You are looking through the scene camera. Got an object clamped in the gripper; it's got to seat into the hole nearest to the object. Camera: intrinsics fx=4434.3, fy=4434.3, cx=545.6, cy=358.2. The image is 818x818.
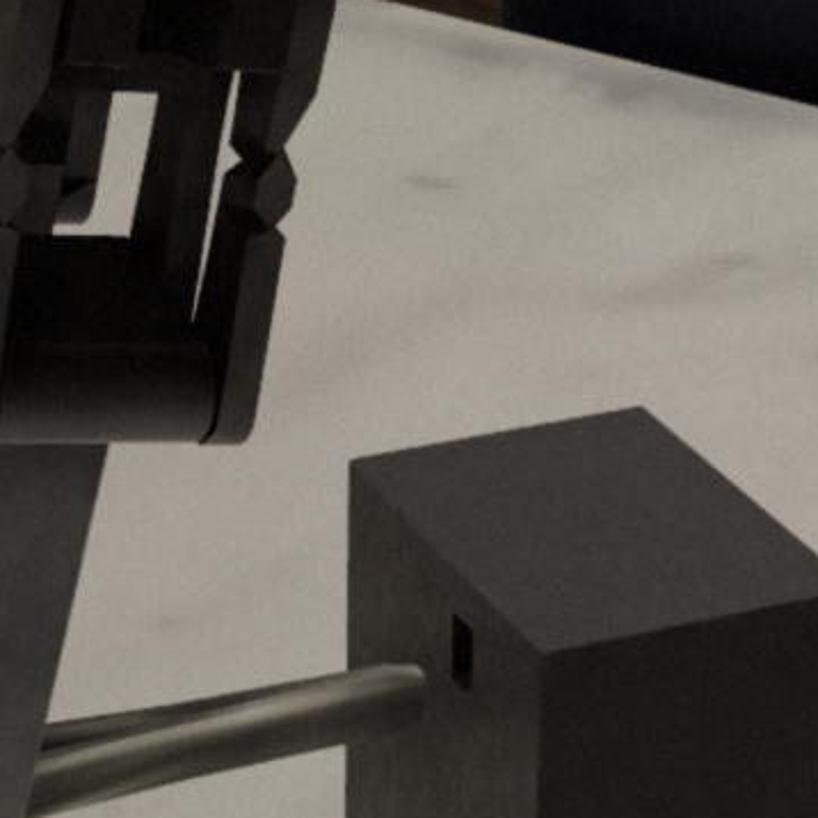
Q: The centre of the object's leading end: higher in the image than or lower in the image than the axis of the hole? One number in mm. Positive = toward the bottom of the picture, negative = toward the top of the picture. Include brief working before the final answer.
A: Leading end at (420, 692), hole at (462, 655)
Gap along the axis ≈ 3.3 mm
Pushed straight in, it lands at (446, 686)
Its miss has a component of 27.2 px toward the bottom of the picture
Scale that way ≈ 8.67 px/mm
Offset = 27.2 / 8.67 = 3.1 mm
Answer: +3.1

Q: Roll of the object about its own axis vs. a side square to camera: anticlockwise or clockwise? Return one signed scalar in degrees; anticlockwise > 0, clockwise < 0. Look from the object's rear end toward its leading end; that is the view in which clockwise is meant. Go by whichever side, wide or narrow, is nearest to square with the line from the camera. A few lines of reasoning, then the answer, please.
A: Across its leading end, its midline runs from (419, 716) to (421, 667)
Square to the camera, that would run from (426, 720) to (414, 663)
So it's rolled about 35° clockwise
Answer: -35

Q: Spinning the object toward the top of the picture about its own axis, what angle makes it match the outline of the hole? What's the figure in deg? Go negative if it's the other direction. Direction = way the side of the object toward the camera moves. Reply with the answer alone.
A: +4

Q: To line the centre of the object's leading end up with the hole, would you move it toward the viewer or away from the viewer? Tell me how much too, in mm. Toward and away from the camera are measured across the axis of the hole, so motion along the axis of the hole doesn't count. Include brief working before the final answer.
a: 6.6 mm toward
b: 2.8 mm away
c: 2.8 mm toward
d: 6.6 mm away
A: Leading end at (420, 692), hole at (462, 655)
Gap along the axis ≈ 3.3 mm
Pushed straight in, it lands at (446, 686)
Its miss has a component of 21.9 px away from the viewer
Scale that way ≈ 3.3 px/mm
Offset = 21.9 / 3.3 = 6.6 mm
Answer: a

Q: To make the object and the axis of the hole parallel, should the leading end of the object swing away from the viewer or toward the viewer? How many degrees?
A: away, 1°
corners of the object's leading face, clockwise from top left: (416, 661), (425, 673), (423, 722), (414, 711)
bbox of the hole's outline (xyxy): [451, 611, 472, 699]
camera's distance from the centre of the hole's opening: 51.1 cm
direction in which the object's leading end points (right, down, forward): [0.90, -0.16, 0.40]
